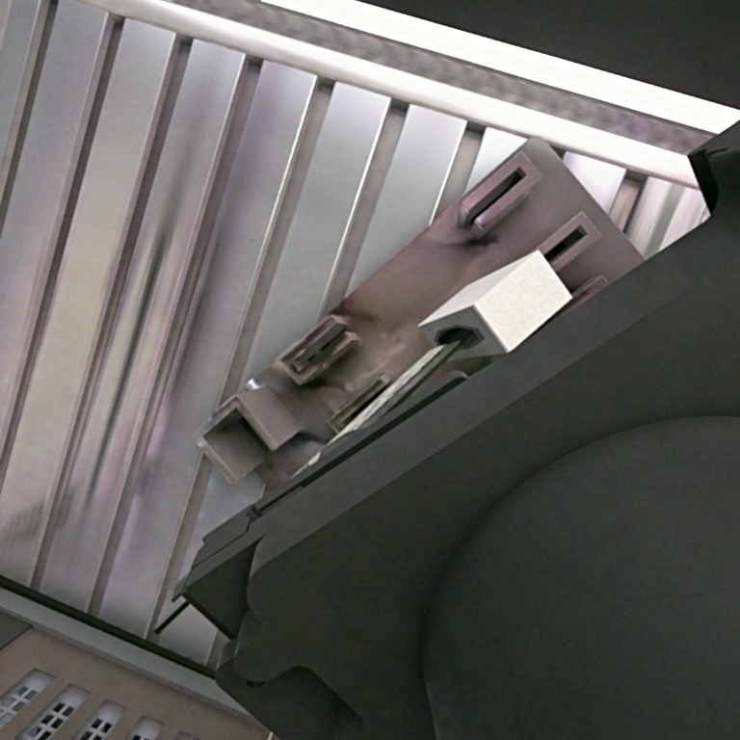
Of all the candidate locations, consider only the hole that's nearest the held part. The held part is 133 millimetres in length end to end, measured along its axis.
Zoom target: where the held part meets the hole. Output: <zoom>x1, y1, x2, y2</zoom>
<zoom>340, 300, 510, 470</zoom>
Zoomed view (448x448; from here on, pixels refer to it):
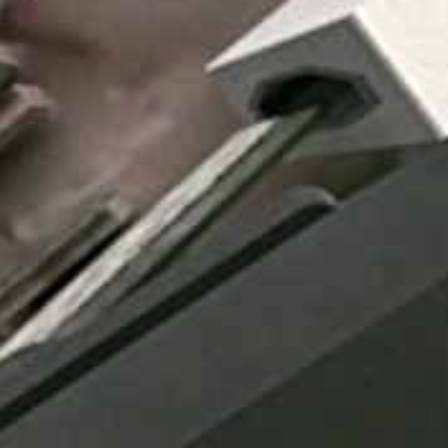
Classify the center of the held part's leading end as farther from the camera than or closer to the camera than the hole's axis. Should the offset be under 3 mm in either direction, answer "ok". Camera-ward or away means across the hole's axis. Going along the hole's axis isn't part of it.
ok
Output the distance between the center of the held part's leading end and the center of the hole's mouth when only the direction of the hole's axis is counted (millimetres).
4.8
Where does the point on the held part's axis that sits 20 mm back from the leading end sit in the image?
(187, 208)
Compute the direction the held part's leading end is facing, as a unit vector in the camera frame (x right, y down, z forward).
[0.71, -0.64, 0.29]
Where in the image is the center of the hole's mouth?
(304, 102)
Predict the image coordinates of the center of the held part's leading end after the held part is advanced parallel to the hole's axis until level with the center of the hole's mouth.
(301, 104)
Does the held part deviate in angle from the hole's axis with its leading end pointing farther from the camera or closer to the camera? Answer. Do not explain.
Farther
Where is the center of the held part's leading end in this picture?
(278, 123)
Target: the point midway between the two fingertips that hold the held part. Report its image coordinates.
(3, 386)
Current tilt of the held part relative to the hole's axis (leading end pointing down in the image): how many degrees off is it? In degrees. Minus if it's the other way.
-3
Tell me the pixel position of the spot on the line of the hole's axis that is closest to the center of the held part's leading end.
(281, 121)
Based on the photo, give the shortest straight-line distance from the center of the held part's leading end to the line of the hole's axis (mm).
1.5
